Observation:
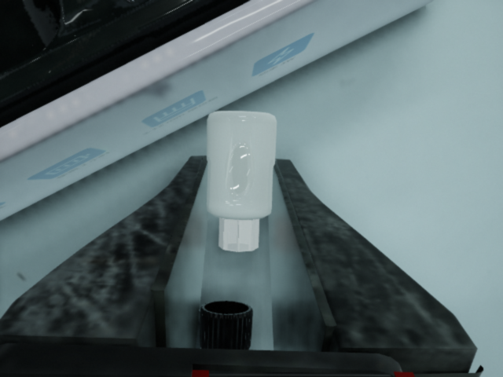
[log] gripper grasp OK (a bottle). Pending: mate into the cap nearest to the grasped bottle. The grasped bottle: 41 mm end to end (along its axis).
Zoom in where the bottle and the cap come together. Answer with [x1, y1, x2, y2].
[80, 50, 380, 350]
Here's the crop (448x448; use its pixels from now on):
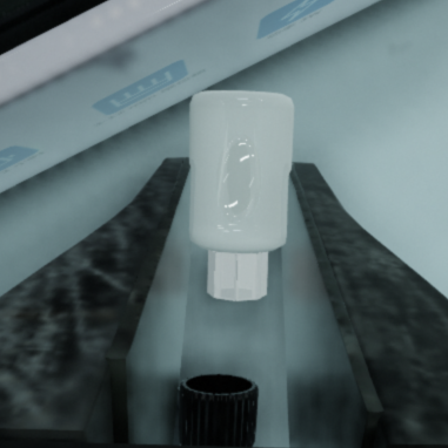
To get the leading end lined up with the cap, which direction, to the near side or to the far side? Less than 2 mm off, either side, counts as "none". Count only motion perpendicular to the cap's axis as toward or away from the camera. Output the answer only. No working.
none
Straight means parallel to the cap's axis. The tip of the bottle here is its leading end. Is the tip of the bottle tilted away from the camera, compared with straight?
Yes
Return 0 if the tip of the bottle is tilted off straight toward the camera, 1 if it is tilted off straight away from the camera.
1
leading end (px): [237, 293]
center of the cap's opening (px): [219, 383]
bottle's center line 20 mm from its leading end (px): [239, 197]
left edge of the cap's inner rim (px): [185, 382]
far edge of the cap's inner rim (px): [219, 374]
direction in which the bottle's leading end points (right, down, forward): [-0.03, 0.99, 0.11]
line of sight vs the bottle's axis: 76°
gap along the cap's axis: 19 mm
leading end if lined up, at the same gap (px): [222, 293]
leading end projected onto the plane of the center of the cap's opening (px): [233, 384]
